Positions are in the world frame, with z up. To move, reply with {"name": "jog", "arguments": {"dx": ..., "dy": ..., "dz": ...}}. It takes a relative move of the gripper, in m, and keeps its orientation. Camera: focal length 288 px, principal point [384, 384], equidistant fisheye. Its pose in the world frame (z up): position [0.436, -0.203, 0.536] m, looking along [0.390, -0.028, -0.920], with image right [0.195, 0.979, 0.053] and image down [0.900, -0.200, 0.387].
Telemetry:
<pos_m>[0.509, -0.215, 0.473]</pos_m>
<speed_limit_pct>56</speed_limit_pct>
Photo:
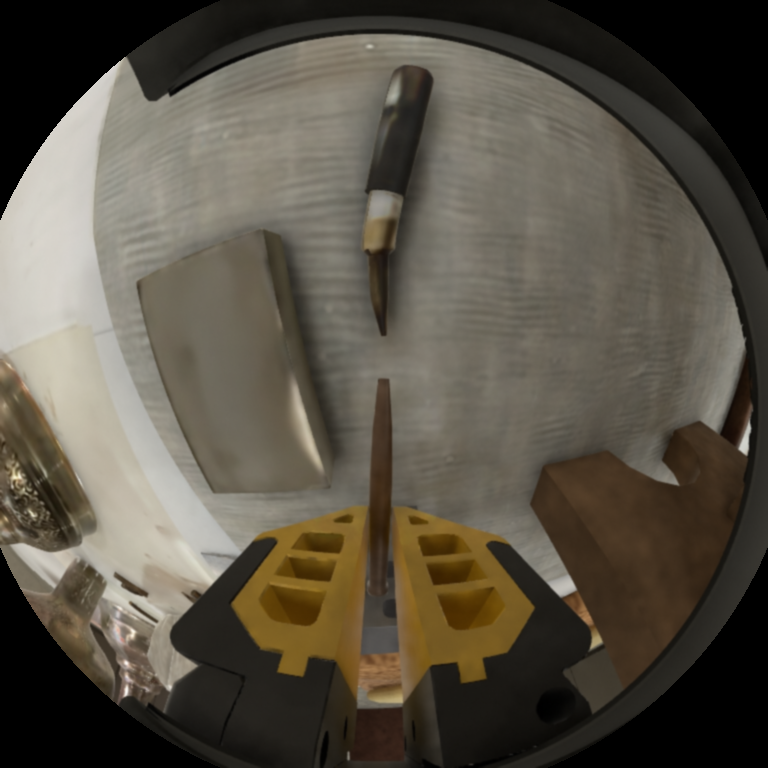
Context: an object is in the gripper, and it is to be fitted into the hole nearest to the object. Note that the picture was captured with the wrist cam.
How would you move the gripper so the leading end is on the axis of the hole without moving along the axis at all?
{"name": "jog", "arguments": {"dx": 0.002, "dy": 0.007, "dz": 0.000}}
